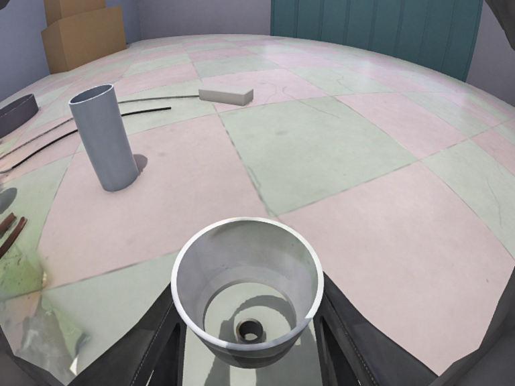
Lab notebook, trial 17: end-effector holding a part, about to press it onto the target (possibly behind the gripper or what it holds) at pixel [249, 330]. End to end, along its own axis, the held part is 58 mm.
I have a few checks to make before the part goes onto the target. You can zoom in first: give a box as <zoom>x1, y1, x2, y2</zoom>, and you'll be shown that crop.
<zoom>160, 236, 310, 386</zoom>
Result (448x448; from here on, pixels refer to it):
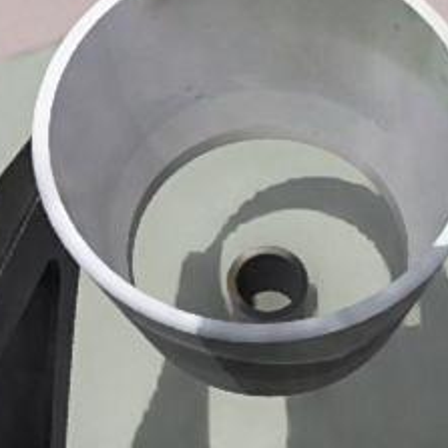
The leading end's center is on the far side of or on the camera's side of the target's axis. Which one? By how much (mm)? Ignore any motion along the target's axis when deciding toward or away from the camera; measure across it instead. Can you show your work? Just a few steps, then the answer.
Leading end at (268, 256), target at (267, 281)
Gap along the axis ≈ 29.0 mm
Pushed straight on, it lands at (270, 294)
Its miss has a component of 13.4 px towards the camera
Scale that way ≈ 4.18 px/mm
Offset = 13.4 / 4.18 = 3.2 mm
=> Camera's side, 3.2 mm
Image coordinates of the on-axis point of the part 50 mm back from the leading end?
(261, 143)
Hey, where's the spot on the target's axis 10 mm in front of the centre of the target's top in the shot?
(266, 269)
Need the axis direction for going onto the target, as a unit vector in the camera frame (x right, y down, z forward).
[-0.01, 0.74, 0.67]
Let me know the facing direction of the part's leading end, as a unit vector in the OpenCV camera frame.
[-0.01, 0.73, 0.68]
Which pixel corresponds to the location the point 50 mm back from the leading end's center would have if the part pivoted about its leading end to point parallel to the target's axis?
(261, 139)
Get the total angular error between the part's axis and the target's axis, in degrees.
1 degree
